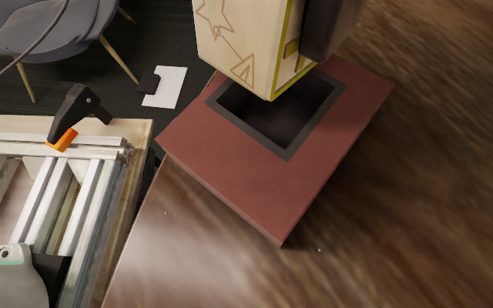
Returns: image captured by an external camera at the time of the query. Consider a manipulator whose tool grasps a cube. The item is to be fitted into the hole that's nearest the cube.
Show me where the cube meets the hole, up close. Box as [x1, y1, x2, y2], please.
[160, 0, 400, 240]
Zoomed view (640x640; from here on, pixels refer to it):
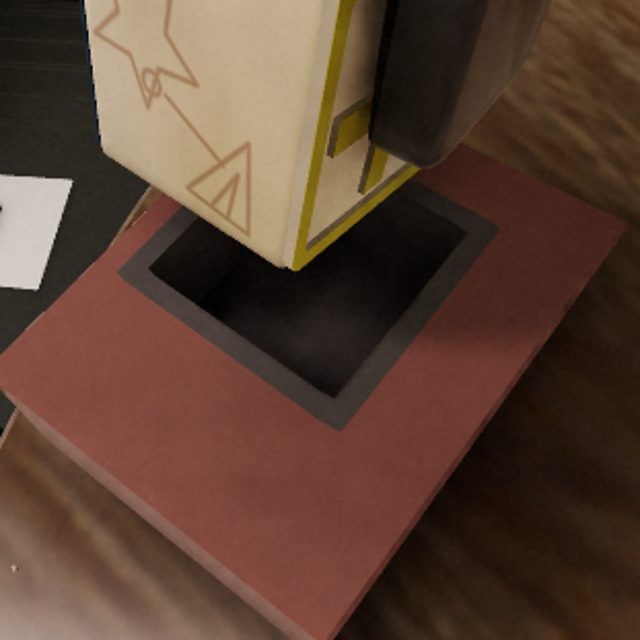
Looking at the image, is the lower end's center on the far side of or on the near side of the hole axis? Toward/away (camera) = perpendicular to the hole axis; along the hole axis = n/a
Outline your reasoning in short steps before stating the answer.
Lower end at (265, 159), hole at (306, 250)
Gap along the axis ≈ 10.0 mm
Pushed straight in, it lands at (268, 212)
Its miss has a component of 39.6 px to the far side
Scale that way ≈ 5.83 px/mm
Offset = 39.6 / 5.83 = 6.8 mm
So: far side
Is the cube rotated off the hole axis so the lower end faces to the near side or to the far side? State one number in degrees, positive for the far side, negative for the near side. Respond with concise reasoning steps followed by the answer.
If it were straight, the cube would be seen about 44° from end-on
It's seen about 56° from end-on
Its top leans 56 - 44 = 12° to the far side, so its lower end points to the near side
So: -12
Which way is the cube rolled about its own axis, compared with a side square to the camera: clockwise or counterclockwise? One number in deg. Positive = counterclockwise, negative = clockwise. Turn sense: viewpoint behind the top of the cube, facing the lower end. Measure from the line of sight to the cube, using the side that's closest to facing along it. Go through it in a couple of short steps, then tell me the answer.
Across its lower end, its midline runs from (176, 109) to (365, 215)
Square to the camera, that would run from (145, 143) to (385, 175)
So it's rolled about 34° clockwise
So: -34
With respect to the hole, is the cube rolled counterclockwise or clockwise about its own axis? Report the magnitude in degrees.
clockwise, 1°
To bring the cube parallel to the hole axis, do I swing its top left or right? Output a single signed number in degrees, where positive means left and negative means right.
9
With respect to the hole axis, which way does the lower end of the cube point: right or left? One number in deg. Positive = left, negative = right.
9
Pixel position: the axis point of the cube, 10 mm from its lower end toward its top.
(276, 82)
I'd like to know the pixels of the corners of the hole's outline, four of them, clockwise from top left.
(283, 129), (472, 227), (333, 399), (142, 273)
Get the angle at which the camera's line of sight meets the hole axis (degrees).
37°
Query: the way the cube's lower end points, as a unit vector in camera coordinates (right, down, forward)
[-0.08, 0.57, 0.82]
